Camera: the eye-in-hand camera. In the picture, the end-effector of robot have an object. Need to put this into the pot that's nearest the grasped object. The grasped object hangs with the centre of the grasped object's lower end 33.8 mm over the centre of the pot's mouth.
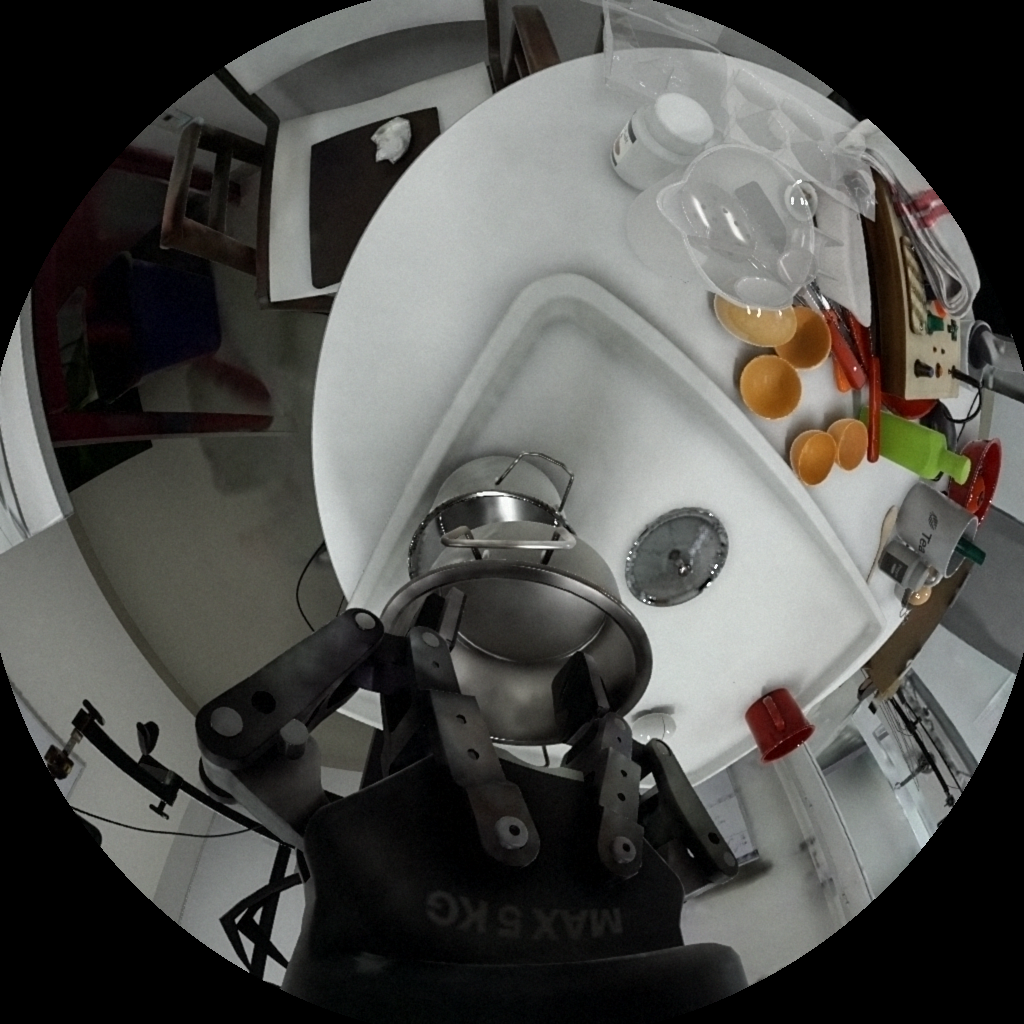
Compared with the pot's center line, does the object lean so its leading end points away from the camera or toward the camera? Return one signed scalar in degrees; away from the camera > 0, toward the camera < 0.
1
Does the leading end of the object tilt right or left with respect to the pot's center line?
right
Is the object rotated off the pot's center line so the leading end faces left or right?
right
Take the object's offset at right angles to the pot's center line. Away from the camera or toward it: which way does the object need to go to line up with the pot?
away
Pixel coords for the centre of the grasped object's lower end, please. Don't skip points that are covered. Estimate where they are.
[522, 602]
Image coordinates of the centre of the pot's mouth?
[494, 573]
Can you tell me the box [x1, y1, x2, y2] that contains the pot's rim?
[413, 498, 578, 632]
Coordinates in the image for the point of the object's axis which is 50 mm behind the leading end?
[507, 691]
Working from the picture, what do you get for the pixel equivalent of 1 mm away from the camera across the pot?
1.5
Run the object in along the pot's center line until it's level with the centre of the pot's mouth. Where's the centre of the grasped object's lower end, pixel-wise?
[520, 560]
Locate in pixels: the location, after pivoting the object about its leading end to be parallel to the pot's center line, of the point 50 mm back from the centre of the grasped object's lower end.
[527, 693]
